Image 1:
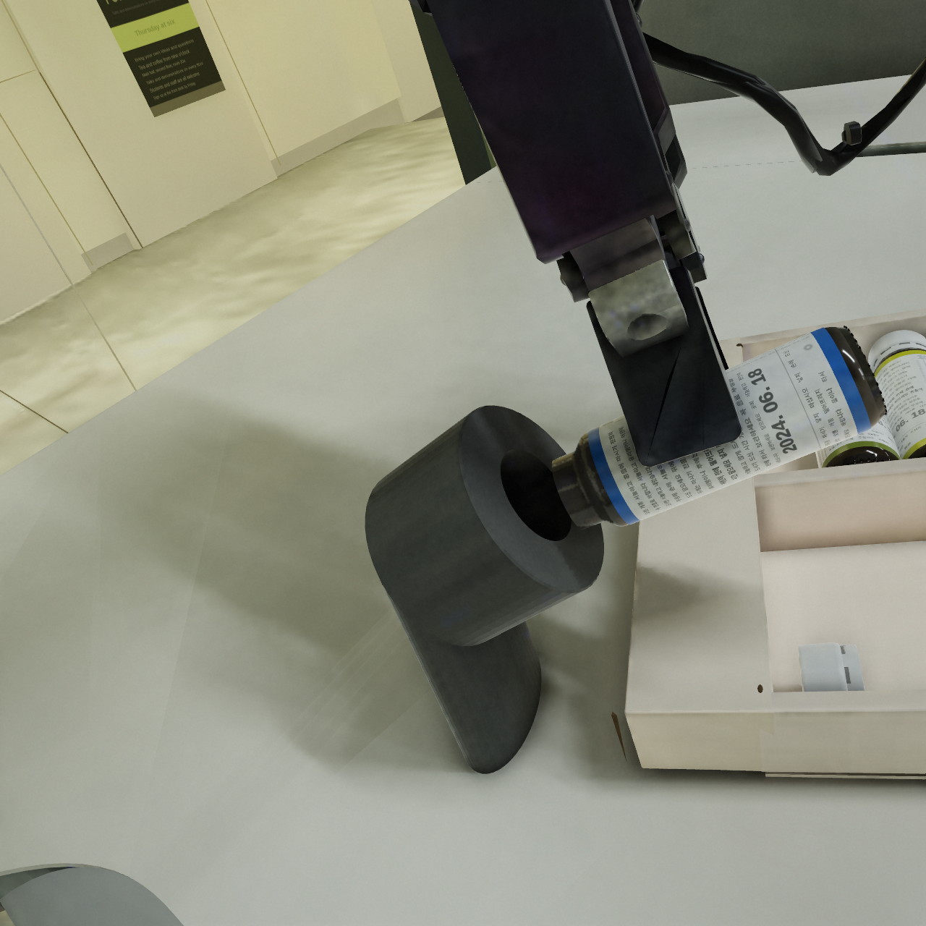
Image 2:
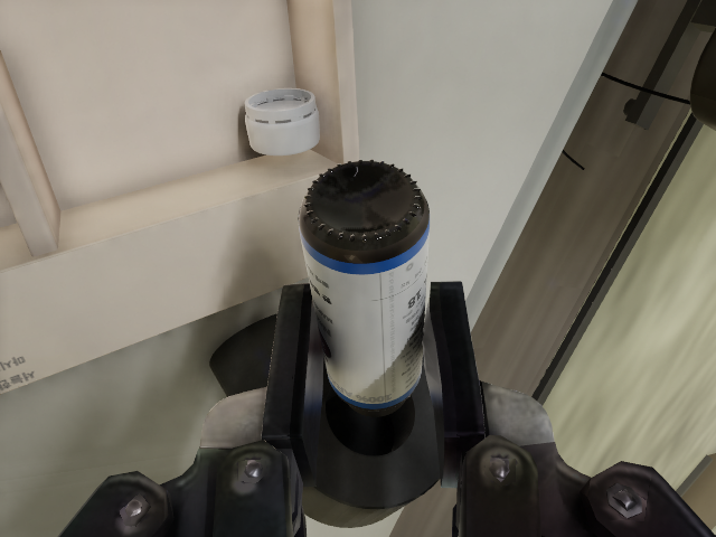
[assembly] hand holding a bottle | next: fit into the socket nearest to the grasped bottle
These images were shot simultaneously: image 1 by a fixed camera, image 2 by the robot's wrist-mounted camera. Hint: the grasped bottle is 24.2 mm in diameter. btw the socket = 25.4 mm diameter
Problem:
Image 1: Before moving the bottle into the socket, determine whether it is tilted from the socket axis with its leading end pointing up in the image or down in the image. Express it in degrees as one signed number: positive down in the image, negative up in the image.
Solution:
-8

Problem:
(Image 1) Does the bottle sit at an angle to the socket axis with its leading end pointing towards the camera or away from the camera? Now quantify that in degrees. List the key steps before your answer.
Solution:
If it were straight, the bottle would be seen about 61° from end-on
It's seen about 76° from end-on
Its tail end leans 76 - 61 = 15° away from the camera, so its leading end points towards the camera
Answer: Towards, 15°

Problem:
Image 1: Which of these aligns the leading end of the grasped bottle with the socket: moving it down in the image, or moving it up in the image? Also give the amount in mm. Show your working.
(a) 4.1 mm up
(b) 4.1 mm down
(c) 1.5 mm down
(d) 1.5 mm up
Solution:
Leading end at (569, 494), socket at (536, 494)
Gap along the axis ≈ 7.5 mm
Pushed straight in, it lands at (546, 508)
Its miss has a component of 16.9 px down in the image
Scale that way ≈ 4.08 px/mm
Offset = 16.9 / 4.08 = 4.1 mm
Answer: a
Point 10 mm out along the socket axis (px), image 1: (567, 475)
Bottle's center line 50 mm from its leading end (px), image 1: (772, 408)
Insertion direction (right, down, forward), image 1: [-0.68, 0.48, 0.55]
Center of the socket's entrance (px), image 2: (370, 409)
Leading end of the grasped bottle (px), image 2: (375, 385)
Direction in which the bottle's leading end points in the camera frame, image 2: [0.06, 0.63, 0.77]
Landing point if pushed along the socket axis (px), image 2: (369, 394)

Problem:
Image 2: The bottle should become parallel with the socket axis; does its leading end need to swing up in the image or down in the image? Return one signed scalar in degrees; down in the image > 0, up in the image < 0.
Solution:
-8

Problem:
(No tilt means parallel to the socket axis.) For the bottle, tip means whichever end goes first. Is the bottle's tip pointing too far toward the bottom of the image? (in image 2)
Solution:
Yes
